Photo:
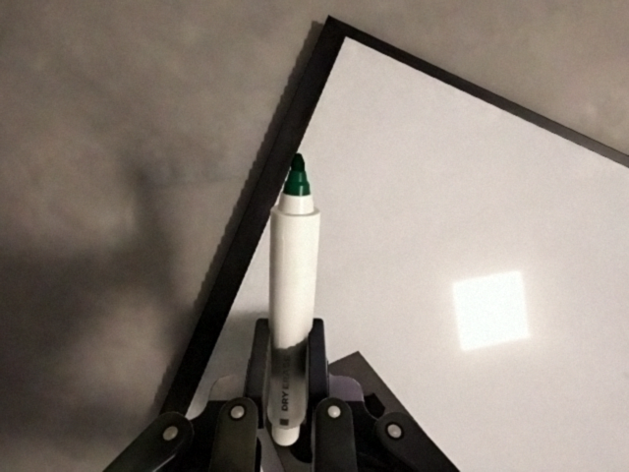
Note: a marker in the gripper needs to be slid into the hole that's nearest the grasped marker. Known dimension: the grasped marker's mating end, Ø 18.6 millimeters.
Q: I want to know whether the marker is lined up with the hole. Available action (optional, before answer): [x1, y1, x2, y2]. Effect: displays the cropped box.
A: [190, 292, 370, 472]
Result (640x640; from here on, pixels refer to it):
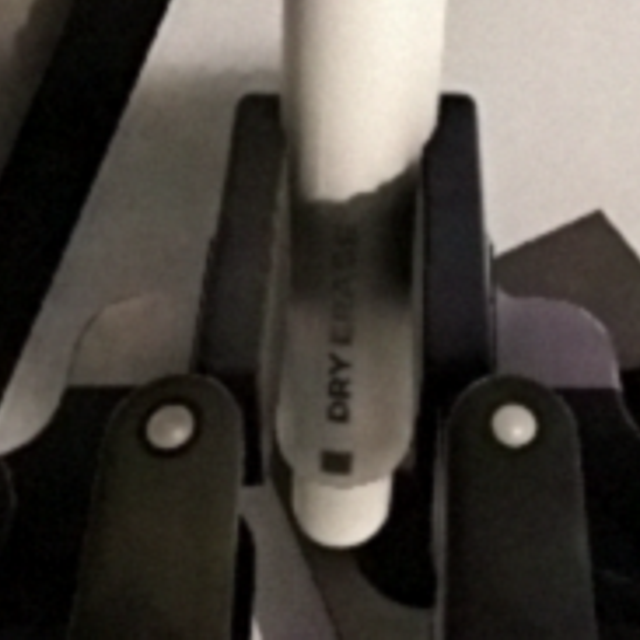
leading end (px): (341, 505)
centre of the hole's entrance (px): (425, 522)
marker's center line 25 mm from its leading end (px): (347, 366)
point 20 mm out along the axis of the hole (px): (433, 439)
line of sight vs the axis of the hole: 28 deg
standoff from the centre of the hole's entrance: 4 mm
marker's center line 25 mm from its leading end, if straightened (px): (344, 396)
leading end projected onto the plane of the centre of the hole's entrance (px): (341, 520)
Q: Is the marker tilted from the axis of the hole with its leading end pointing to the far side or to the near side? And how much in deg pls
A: 10 deg to the near side
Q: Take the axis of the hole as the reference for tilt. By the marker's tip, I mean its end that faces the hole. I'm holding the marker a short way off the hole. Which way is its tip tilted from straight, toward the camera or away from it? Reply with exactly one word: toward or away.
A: toward
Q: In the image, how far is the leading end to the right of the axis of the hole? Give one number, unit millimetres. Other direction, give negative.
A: -12
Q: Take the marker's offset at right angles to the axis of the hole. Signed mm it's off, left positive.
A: 12 mm
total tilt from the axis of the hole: 10 deg
